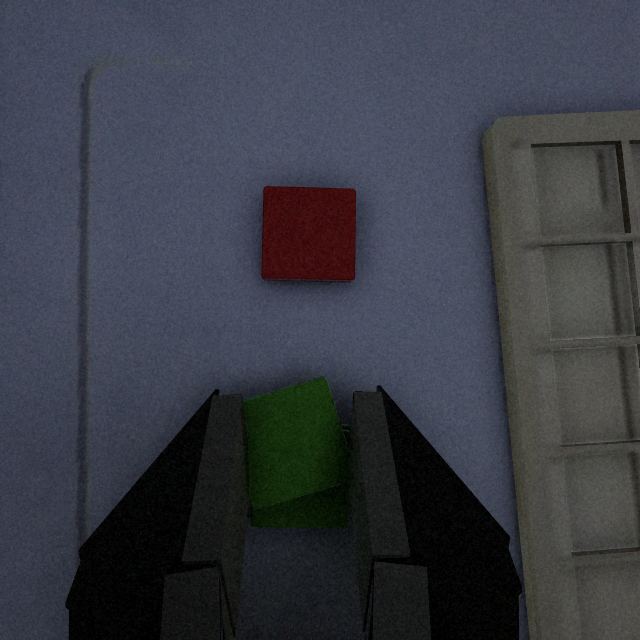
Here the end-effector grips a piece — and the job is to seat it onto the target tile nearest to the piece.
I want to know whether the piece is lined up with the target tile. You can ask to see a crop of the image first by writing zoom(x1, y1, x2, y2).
zoom(100, 280, 430, 610)
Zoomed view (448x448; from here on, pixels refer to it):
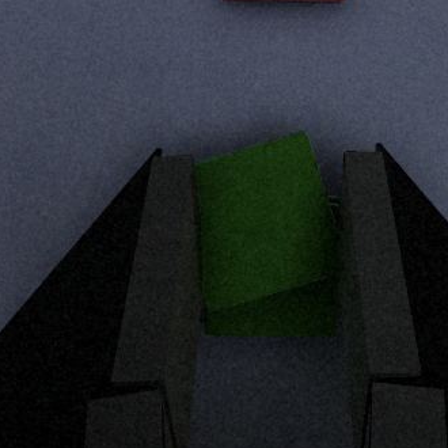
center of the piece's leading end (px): (256, 218)
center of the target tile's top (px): (272, 269)
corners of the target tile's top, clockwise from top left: (209, 200), (340, 204), (336, 339), (203, 336)
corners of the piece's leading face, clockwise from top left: (162, 171), (306, 128), (348, 264), (209, 305)
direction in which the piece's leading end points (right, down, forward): [-0.02, -0.15, 0.99]
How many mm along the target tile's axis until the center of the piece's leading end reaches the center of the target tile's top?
Can't tell exactly from nearly end-on: probably 10 to 25 mm. A side view would help.
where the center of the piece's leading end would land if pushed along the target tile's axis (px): (257, 204)
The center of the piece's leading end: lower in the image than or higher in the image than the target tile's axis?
higher
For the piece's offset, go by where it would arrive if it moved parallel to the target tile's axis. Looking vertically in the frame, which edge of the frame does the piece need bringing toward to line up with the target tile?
The bottom edge
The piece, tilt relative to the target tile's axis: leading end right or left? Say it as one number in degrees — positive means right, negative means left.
1
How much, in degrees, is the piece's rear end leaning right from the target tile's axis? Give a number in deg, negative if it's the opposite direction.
-1
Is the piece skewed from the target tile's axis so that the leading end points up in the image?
yes
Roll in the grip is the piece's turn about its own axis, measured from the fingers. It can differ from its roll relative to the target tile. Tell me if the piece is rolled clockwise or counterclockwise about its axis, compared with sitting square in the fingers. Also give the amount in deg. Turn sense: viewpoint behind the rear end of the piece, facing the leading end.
16 degrees counterclockwise
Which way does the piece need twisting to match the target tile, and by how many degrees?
Clockwise, 19°
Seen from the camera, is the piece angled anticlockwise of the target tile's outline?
Yes
